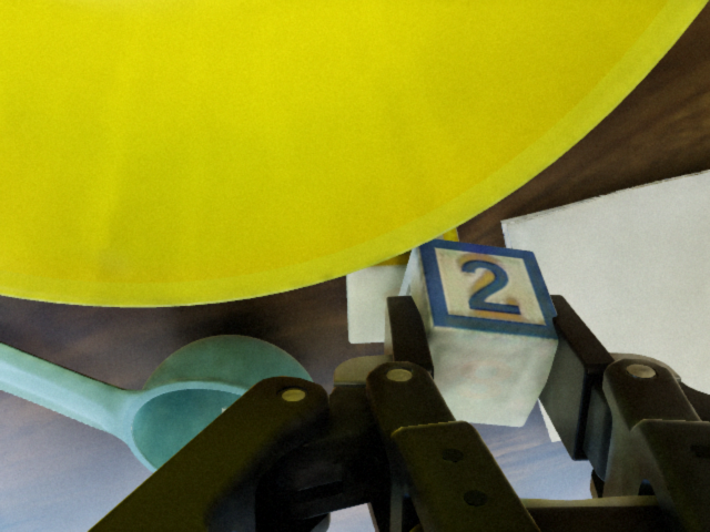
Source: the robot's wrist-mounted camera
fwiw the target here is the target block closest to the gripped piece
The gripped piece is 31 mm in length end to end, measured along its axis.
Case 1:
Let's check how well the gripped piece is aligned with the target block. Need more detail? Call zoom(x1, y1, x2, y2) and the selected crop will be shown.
zoom(320, 160, 680, 520)
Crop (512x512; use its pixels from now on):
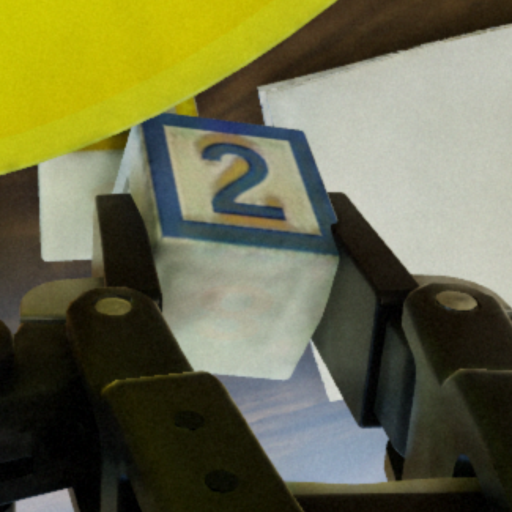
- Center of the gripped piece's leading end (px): (198,182)
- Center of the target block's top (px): (119,208)
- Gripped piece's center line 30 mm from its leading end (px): (226,312)
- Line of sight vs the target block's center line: 47°
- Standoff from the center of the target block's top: 2 mm
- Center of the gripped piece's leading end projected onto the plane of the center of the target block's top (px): (196,173)

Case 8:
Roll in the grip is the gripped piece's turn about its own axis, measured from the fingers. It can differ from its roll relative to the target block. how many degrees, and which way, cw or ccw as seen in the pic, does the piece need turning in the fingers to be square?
9° ccw

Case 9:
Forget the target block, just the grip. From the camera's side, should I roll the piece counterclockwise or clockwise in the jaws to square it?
counterclockwise

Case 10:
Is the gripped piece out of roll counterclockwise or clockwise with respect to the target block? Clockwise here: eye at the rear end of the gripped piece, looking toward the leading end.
Clockwise

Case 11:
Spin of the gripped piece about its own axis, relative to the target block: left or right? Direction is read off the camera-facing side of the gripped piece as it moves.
Right

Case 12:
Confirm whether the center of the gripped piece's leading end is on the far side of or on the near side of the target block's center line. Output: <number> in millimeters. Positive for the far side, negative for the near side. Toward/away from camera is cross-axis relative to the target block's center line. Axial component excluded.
-6

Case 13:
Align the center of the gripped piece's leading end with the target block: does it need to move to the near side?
No

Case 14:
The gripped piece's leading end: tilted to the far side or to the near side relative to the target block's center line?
Far side

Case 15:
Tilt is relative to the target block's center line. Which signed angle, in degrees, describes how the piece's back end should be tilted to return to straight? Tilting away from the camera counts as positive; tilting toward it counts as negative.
+3°

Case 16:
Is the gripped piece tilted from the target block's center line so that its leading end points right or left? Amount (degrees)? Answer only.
0°
